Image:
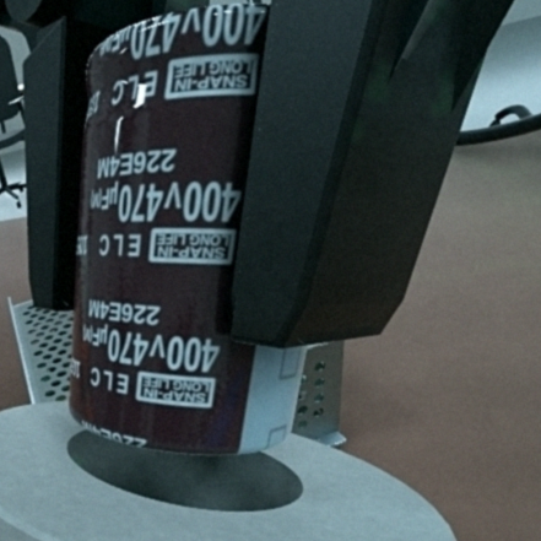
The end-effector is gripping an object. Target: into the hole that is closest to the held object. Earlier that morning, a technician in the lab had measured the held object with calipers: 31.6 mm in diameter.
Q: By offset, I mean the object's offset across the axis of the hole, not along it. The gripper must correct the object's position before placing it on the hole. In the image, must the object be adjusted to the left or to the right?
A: To the right
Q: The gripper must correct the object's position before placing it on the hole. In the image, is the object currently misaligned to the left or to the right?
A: To the left
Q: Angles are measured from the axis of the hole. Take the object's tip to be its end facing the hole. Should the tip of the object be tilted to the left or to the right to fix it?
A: The tip should be tilted to the left.
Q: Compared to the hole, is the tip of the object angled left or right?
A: Right.
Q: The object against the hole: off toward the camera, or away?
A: away
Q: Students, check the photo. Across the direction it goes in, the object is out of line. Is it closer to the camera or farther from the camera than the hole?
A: Farther
